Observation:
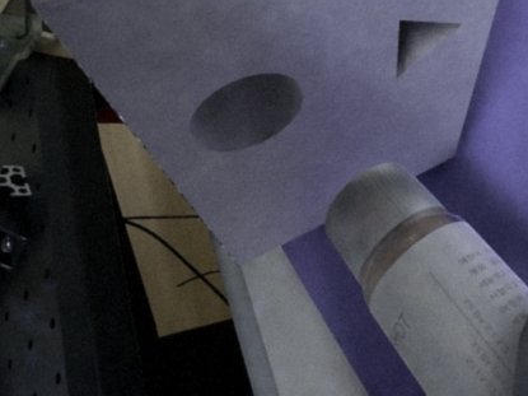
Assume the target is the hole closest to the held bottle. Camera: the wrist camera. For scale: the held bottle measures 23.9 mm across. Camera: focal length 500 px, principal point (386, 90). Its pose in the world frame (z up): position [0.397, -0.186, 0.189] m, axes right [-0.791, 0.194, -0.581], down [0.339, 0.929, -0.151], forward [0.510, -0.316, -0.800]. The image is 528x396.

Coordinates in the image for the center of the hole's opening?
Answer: (249, 114)
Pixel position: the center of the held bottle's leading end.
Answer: (366, 200)
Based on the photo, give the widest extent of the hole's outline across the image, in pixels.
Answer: 121 px
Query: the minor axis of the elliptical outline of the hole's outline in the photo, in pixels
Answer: 67 px
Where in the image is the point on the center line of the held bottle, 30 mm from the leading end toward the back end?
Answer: (463, 320)
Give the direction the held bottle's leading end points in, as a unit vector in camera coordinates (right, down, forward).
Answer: [-0.58, -0.56, 0.59]
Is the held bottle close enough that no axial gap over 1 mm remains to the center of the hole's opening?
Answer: no
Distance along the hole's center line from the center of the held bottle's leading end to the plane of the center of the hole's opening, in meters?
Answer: 0.0314 m
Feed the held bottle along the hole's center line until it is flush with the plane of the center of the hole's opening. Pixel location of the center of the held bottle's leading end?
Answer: (304, 90)
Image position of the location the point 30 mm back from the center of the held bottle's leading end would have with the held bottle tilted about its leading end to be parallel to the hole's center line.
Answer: (445, 340)
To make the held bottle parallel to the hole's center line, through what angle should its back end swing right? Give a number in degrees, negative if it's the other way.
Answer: -8
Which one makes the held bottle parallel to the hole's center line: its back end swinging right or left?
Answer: left
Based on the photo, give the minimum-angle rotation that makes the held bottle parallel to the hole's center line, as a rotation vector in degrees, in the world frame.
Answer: [-3, -1, -12]
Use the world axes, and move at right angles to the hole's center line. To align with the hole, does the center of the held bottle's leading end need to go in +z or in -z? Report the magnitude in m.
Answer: +z, 0.0093 m
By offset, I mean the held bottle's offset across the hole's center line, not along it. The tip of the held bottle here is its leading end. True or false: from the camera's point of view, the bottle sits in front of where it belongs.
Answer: False
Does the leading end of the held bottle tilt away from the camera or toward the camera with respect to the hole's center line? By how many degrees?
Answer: away, 10°
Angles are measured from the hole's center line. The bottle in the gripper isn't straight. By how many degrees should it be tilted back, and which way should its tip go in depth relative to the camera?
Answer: 10°, tip toward the camera
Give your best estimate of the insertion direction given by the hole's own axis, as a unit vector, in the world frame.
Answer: [0.39, -0.92, 0.00]
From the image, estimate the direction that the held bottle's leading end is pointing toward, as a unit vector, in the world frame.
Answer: [0.57, -0.82, -0.06]
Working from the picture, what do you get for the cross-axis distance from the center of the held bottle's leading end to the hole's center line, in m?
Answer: 0.0139 m
